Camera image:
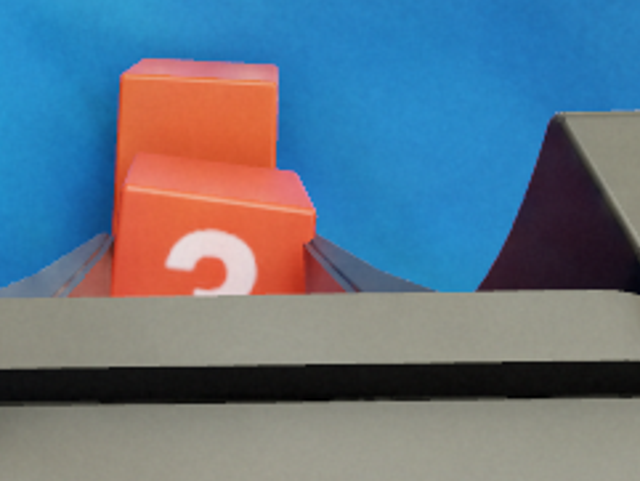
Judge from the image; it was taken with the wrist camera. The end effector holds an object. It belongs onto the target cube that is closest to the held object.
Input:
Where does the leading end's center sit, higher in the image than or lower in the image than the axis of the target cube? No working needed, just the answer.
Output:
Lower
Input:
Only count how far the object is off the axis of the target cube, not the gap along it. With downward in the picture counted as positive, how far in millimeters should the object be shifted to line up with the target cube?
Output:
-14.3 mm
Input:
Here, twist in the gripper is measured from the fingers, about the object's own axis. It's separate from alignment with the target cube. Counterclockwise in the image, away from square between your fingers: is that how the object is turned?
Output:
No
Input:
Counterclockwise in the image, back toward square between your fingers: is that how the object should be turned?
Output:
Yes
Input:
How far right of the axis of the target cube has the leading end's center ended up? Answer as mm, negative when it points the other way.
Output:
+2.4
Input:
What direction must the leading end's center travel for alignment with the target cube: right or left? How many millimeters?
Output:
Left, 2.4 mm
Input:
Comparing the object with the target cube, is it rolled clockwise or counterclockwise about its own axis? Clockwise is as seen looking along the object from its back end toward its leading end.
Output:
Clockwise
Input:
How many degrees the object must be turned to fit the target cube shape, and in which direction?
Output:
4° counterclockwise
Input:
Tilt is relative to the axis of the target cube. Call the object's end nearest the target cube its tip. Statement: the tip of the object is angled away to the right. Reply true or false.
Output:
false
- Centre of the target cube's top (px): [194, 161]
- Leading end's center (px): [207, 248]
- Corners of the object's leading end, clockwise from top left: [135, 150], [298, 171], [281, 350], [113, 327]
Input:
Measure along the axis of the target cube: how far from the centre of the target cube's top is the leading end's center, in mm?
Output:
Can't tell exactly from nearly end-on: probably 0 to 14 mm. A side view would settle it.
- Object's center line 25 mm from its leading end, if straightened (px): [195, 297]
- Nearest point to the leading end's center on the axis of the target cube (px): [193, 163]
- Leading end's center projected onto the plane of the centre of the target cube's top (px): [208, 244]
